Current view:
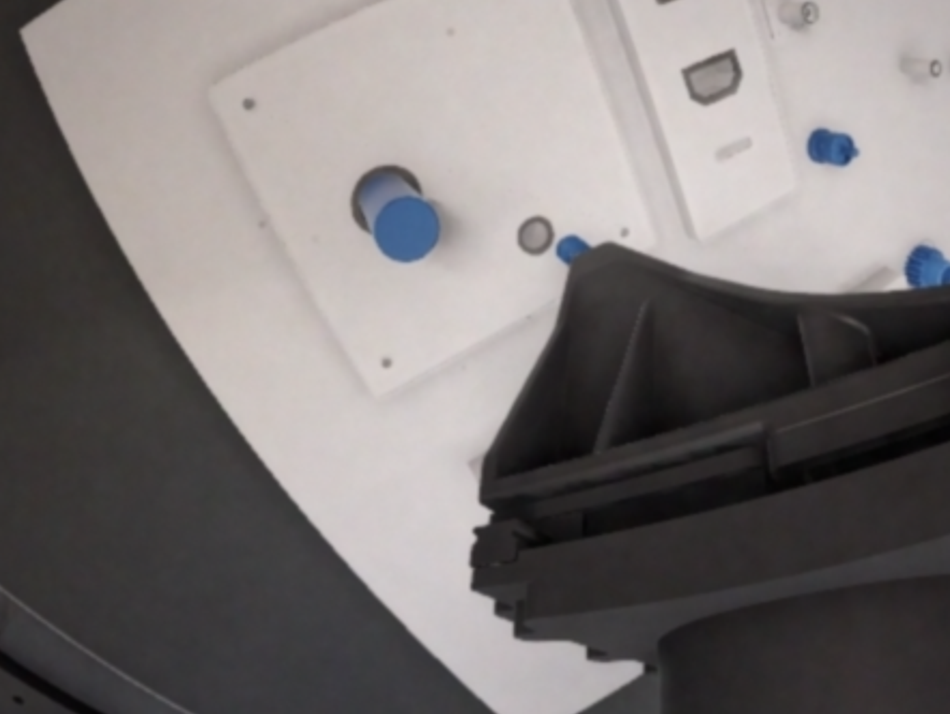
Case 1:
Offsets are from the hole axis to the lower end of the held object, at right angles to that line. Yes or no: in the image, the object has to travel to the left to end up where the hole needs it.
Yes

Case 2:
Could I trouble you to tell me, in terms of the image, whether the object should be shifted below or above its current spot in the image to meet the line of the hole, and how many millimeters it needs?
Below, 2 mm

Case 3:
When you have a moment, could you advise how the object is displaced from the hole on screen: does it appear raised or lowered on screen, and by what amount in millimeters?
Raised, 2 mm
